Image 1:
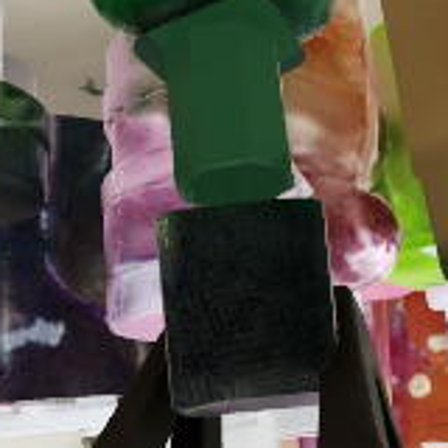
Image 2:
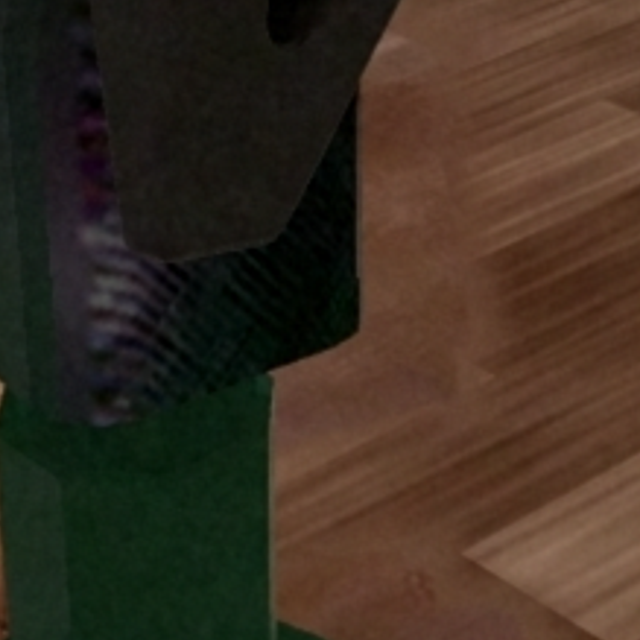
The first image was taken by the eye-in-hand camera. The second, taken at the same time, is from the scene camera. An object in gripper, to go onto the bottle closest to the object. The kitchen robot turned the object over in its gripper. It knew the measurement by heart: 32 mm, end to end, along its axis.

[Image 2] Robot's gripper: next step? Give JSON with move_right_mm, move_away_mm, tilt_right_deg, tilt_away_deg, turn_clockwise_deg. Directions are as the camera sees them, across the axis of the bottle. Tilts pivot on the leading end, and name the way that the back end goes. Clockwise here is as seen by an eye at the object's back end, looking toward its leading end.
{"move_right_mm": -0.1, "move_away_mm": 0.0, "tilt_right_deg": 0, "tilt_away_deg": -1, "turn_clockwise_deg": 0}
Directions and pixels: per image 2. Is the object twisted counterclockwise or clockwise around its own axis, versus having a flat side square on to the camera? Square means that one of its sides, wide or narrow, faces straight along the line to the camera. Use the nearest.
counterclockwise
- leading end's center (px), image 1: (241, 232)
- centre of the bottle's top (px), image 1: (236, 187)
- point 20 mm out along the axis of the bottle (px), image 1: (247, 286)
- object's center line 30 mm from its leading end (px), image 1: (257, 393)
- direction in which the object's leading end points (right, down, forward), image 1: [-0.09, -0.95, 0.30]
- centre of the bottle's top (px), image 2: (134, 404)
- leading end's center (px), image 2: (130, 303)
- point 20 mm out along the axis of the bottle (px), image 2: (123, 183)
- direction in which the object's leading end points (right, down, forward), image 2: [0.06, 0.86, 0.51]
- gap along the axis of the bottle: 0.9 cm
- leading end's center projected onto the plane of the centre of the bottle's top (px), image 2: (135, 403)
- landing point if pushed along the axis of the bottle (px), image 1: (236, 186)
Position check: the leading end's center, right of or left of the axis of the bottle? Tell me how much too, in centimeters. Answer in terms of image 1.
0.0 cm
